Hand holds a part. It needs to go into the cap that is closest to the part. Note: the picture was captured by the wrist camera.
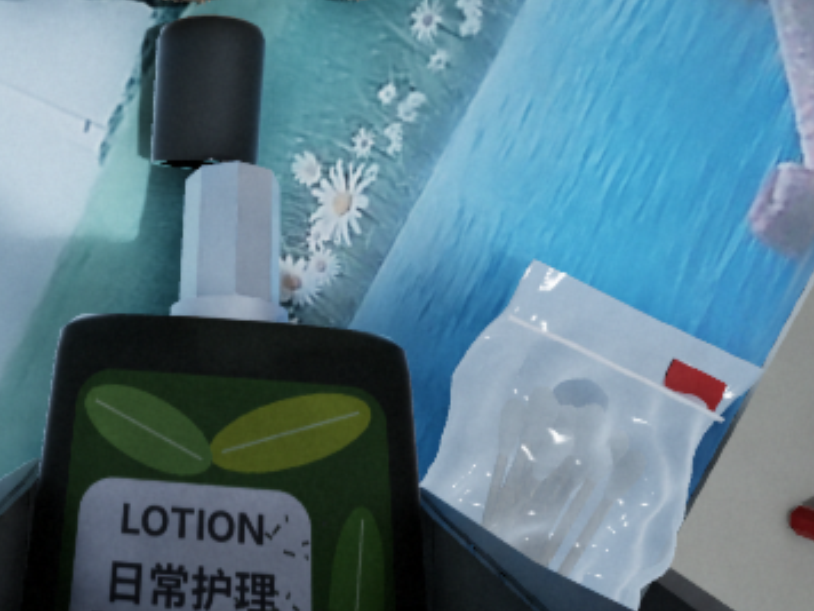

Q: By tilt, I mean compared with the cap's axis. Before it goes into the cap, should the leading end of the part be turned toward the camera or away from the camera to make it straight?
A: toward
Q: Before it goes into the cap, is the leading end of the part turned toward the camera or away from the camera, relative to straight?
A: away
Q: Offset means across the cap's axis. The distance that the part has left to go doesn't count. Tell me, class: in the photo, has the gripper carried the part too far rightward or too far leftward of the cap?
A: It has carried it too far rightward.
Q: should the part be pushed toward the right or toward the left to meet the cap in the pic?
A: toward the left
